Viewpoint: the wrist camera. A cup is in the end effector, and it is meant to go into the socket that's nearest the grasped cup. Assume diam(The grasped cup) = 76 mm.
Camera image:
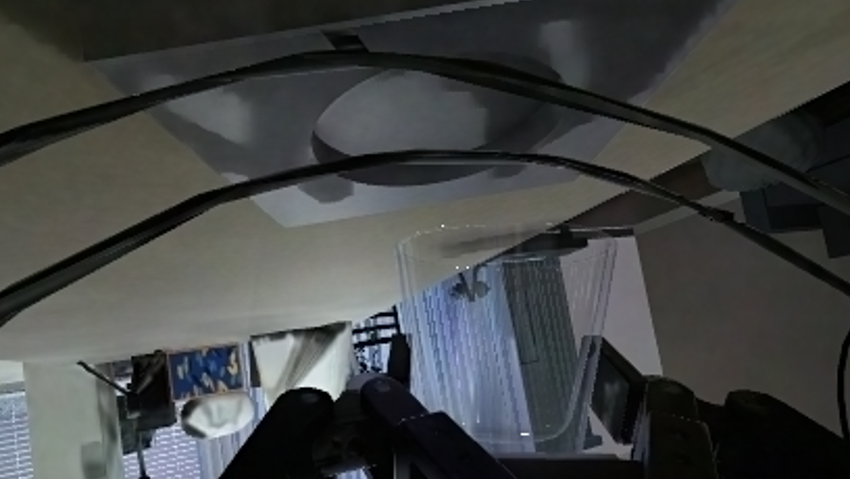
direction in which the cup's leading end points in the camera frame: [0.02, -1.00, 0.07]
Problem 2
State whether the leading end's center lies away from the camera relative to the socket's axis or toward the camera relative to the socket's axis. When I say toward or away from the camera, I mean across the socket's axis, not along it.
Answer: away
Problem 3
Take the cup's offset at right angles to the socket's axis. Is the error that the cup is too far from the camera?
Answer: Yes
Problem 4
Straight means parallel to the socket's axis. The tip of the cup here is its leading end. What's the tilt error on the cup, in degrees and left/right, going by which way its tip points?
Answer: 11° right
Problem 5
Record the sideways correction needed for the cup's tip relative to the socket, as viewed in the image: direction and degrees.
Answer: Left, 11°
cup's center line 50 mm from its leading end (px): (499, 391)
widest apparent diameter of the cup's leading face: 222 px
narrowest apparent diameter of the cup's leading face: 49 px
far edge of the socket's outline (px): (451, 180)
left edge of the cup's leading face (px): (397, 251)
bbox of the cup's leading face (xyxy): [394, 219, 616, 268]
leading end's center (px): (501, 249)
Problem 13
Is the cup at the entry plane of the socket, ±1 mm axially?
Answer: no
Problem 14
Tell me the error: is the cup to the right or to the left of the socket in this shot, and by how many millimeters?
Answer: To the right, 13.7 millimeters
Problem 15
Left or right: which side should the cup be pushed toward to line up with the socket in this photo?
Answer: left
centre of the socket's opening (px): (439, 137)
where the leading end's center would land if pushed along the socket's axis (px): (484, 157)
